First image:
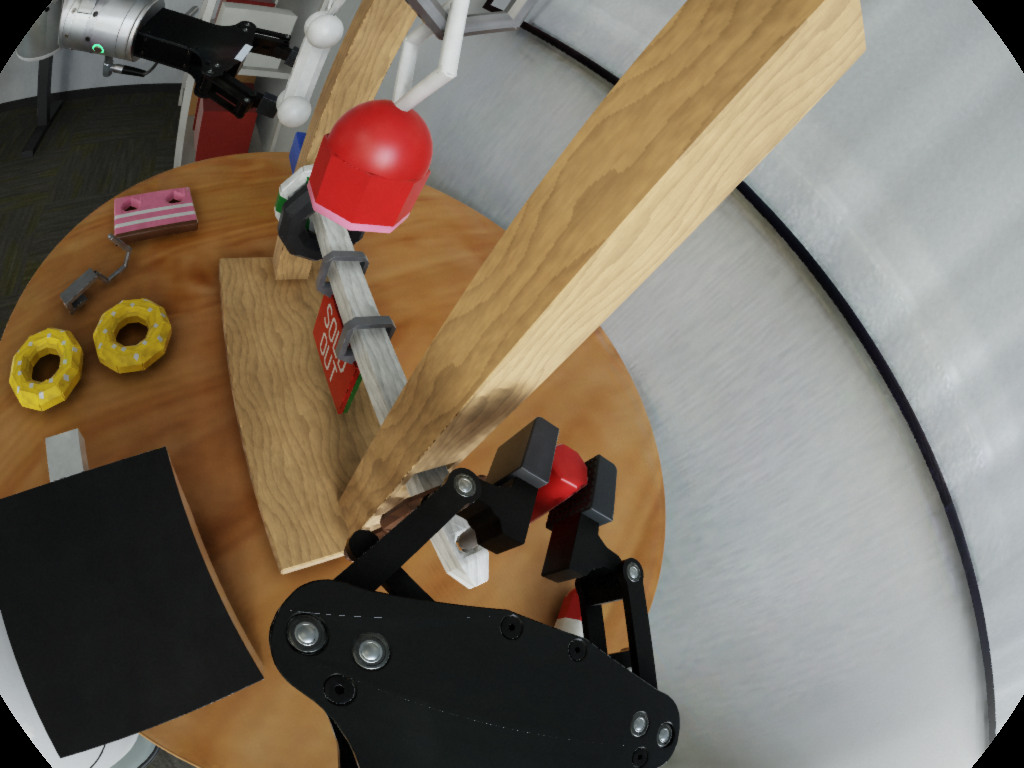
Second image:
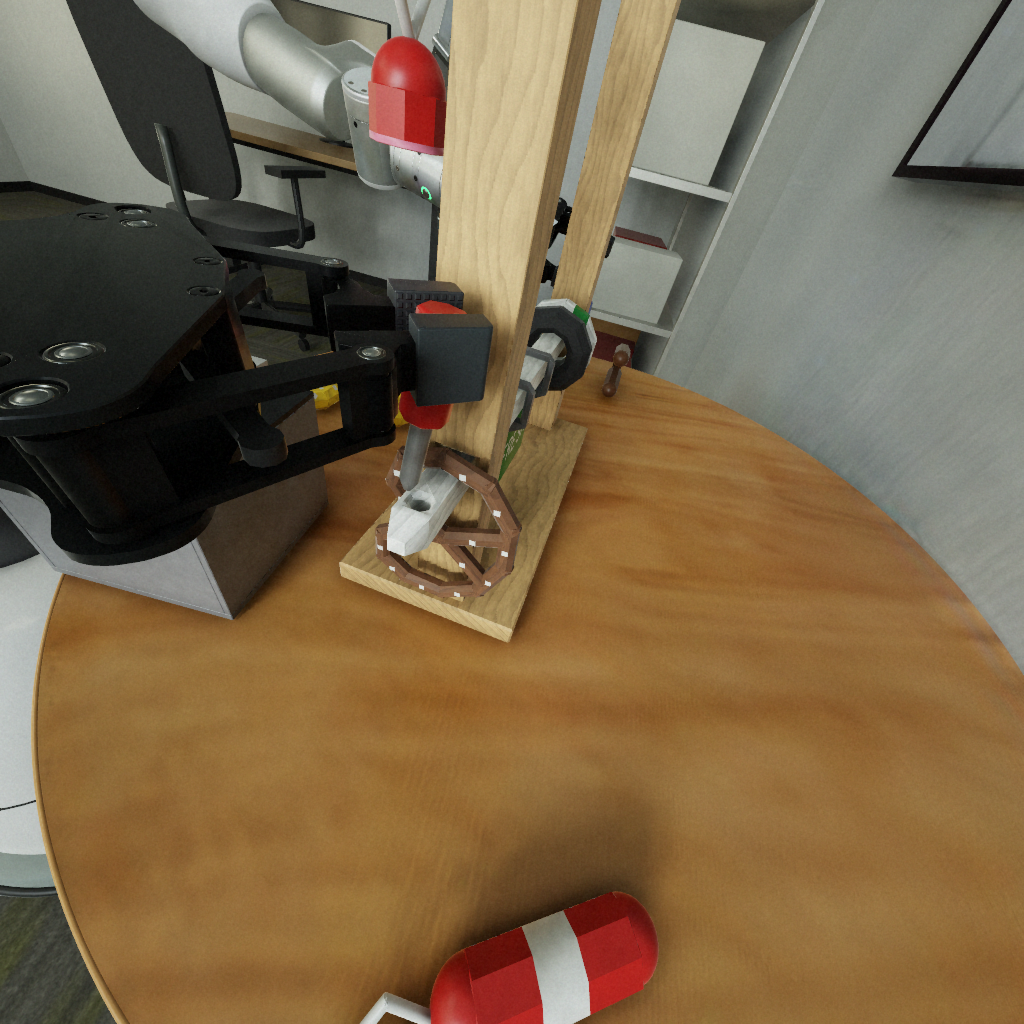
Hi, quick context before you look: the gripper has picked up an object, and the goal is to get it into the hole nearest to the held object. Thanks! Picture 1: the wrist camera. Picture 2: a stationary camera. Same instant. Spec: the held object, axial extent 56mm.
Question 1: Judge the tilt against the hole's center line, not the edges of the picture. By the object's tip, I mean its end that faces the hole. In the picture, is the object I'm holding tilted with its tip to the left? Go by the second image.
Yes
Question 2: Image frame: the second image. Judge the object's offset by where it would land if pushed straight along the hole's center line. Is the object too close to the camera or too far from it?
Too far
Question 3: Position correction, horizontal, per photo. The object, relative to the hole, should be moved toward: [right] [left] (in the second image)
Right
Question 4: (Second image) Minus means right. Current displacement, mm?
4.4 mm
